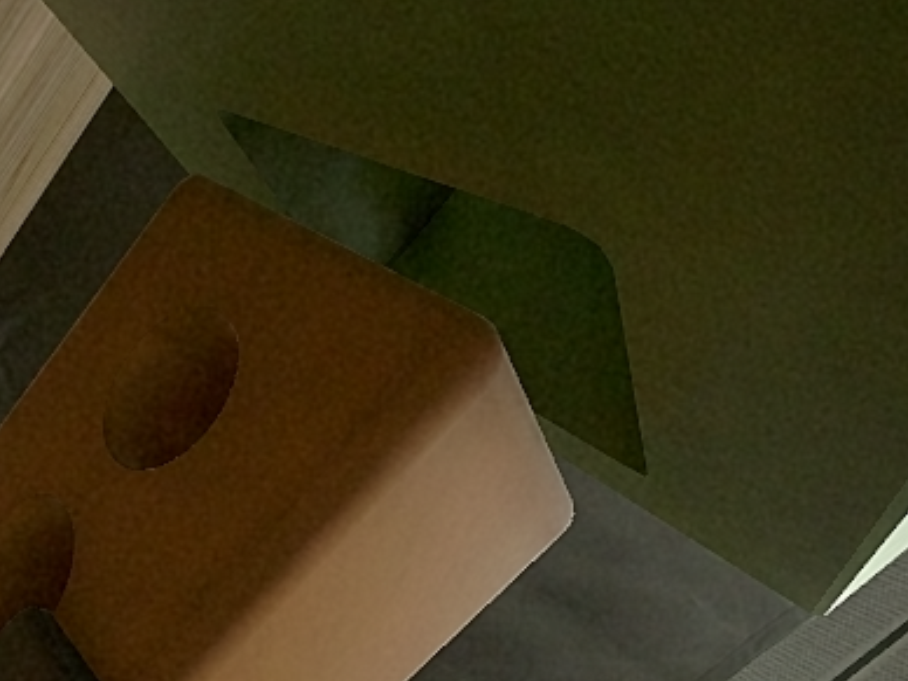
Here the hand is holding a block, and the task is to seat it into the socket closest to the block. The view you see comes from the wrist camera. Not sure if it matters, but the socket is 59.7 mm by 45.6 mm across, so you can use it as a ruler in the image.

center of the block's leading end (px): (384, 329)
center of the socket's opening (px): (425, 289)
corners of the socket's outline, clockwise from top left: (208, 104), (608, 239), (648, 479), (357, 307)
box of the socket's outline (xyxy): [208, 104, 648, 479]
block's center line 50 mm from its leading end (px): (140, 608)
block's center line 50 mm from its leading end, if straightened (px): (143, 610)
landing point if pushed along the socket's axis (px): (427, 279)
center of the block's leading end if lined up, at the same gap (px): (383, 337)

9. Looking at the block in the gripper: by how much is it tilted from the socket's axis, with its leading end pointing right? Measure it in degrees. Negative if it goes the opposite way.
1

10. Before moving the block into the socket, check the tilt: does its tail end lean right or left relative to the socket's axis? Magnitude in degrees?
left, 1°

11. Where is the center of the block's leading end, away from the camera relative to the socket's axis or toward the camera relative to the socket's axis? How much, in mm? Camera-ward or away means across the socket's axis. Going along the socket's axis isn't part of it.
toward, 3.8 mm

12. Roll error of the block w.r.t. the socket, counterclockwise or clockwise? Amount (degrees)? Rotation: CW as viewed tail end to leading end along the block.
counterclockwise, 1°
